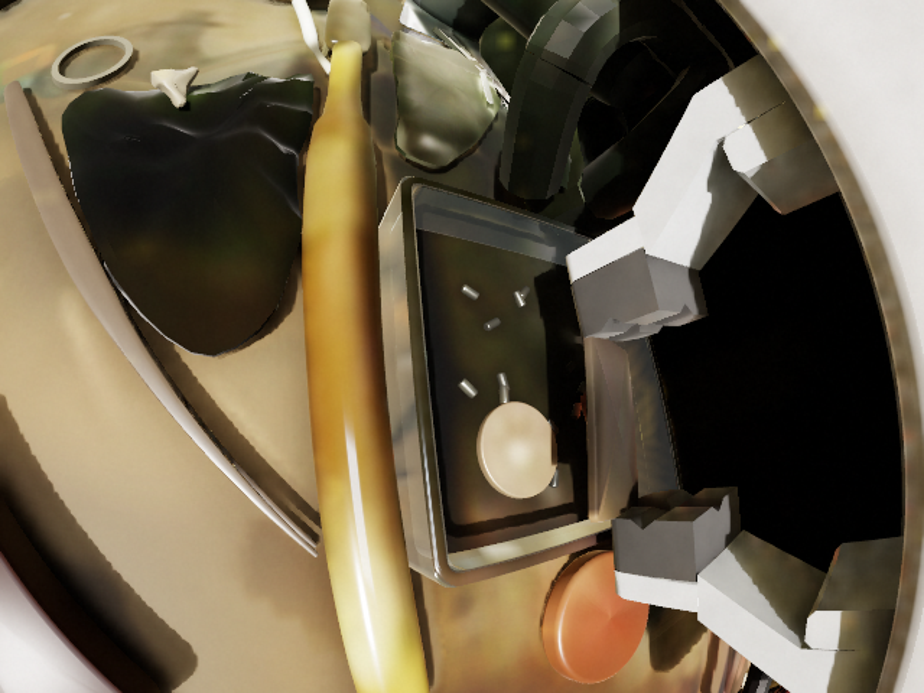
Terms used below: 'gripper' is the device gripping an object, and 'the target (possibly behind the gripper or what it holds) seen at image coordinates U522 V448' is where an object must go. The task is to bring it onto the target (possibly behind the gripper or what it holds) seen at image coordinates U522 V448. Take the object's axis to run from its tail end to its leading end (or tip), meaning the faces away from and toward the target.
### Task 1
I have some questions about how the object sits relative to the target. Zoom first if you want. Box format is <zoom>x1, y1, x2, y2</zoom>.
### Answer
<zoom>410, 340, 690, 620</zoom>
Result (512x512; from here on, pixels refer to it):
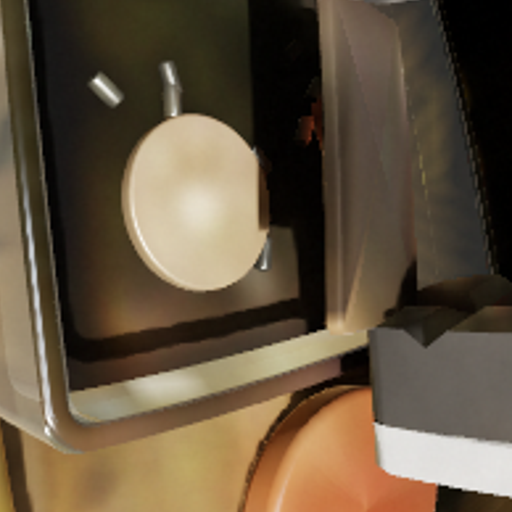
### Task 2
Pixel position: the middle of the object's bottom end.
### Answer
(359, 159)
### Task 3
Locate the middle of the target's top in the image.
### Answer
(205, 200)
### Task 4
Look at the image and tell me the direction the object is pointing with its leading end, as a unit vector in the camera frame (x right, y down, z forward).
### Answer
[-0.69, 0.24, 0.69]
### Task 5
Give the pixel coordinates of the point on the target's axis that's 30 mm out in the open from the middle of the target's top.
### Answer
(430, 139)
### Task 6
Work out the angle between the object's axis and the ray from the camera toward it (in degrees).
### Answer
64°
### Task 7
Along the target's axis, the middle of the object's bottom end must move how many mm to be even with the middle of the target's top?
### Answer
21 mm
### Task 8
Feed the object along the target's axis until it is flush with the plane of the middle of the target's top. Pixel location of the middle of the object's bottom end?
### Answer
(218, 196)
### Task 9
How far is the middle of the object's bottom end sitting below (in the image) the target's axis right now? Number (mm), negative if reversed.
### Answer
0
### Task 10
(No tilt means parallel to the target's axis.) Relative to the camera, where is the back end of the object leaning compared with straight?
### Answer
Away from the camera
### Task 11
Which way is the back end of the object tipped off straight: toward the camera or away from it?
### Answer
The back end is tipped away from the camera.
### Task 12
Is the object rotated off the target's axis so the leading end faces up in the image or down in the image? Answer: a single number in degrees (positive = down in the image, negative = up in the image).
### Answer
-6
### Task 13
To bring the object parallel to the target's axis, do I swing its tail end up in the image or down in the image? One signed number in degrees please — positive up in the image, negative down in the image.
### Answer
+6
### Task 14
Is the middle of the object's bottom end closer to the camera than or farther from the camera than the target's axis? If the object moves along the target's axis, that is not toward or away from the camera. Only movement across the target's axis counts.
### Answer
Farther
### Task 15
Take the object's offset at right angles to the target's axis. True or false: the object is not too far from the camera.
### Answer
False
